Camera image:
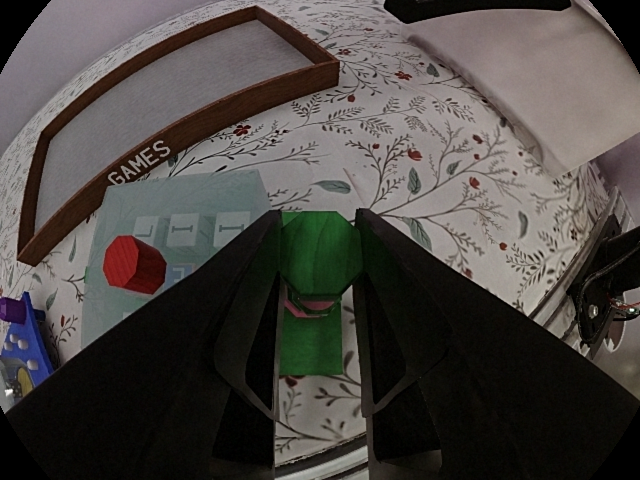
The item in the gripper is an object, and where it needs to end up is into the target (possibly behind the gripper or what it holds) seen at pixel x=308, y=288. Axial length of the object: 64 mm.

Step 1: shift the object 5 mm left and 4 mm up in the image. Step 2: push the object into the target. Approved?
No. Tilt the object's tail end 4° down in the image, pivoting on its bottom. Then make that move, and slide it straight in.
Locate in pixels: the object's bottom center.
(317, 293)
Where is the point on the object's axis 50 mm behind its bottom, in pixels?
(318, 265)
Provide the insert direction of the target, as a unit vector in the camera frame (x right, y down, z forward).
[-0.01, 0.31, 0.95]
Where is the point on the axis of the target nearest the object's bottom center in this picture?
(307, 284)
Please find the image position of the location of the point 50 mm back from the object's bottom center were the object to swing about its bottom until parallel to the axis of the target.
(317, 275)
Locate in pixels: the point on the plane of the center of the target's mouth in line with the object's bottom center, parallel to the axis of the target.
(317, 296)
